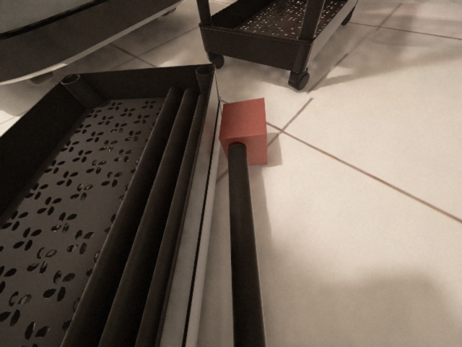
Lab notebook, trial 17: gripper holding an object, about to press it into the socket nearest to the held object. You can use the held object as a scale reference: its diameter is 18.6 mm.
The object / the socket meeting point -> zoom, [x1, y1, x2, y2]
[180, 100, 290, 210]
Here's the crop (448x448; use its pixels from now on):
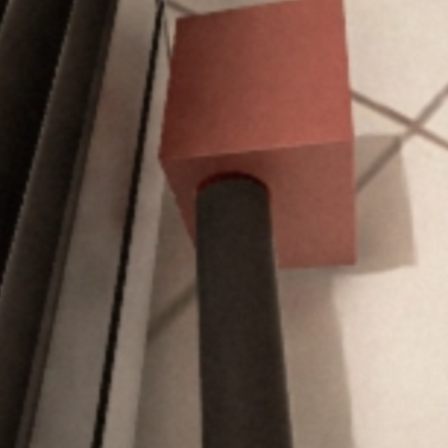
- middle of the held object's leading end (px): (232, 203)
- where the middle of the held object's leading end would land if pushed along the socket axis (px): (233, 186)
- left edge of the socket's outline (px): (193, 196)
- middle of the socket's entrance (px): (232, 198)
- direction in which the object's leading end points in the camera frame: [-0.03, -0.87, 0.49]
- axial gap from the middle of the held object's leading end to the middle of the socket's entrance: 5 mm

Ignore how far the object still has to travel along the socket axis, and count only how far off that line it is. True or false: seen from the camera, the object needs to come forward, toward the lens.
False

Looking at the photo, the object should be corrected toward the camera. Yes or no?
No
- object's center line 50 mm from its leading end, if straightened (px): (222, 394)

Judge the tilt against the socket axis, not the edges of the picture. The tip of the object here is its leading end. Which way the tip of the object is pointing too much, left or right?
It points too much to the left.

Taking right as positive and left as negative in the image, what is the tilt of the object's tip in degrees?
-5°
